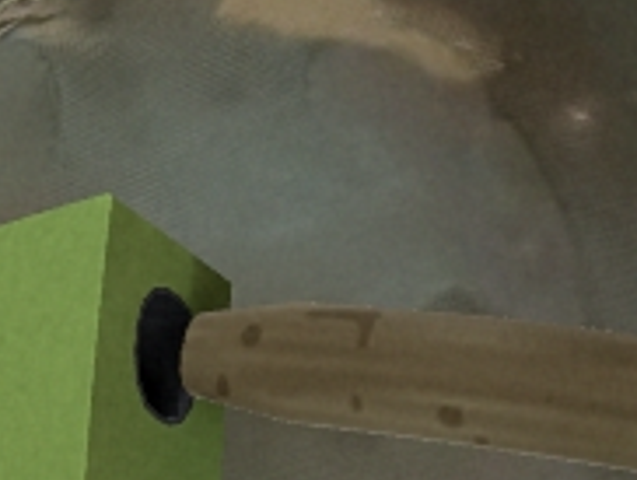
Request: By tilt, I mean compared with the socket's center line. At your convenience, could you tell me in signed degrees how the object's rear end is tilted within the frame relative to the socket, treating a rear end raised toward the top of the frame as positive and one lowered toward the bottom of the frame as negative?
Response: -9°

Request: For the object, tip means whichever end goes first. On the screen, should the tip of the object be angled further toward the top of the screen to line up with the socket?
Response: No

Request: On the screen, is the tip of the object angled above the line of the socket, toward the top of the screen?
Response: Yes

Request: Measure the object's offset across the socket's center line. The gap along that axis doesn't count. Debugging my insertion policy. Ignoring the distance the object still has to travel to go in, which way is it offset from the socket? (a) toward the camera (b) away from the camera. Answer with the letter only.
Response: b

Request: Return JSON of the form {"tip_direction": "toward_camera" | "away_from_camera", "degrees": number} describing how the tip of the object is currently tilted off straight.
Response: {"tip_direction": "away_from_camera", "degrees": 3}
